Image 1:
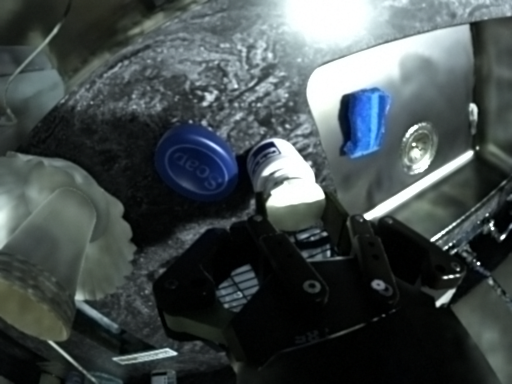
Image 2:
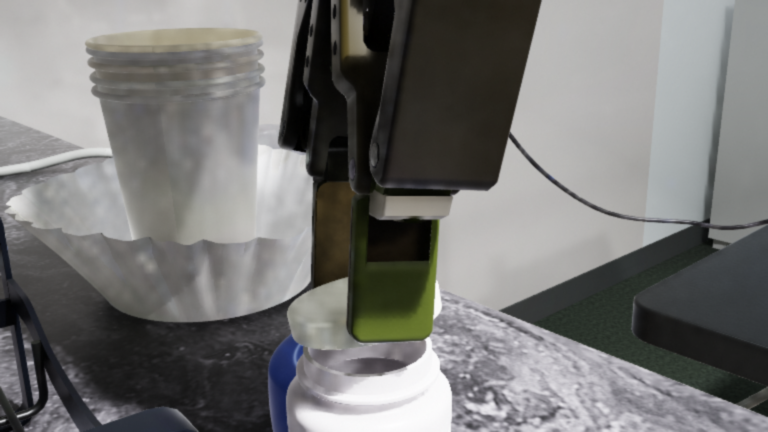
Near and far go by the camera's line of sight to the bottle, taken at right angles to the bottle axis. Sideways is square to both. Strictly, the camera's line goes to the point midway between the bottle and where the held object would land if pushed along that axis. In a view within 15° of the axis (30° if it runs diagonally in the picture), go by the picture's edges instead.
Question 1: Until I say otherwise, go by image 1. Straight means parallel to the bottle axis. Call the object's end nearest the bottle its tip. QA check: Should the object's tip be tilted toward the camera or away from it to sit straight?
The tip should be tilted 3° away from the camera.
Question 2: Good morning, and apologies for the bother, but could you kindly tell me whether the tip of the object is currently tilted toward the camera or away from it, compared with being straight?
Toward
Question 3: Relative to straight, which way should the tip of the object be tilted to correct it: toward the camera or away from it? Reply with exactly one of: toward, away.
away
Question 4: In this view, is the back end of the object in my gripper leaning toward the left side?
Yes
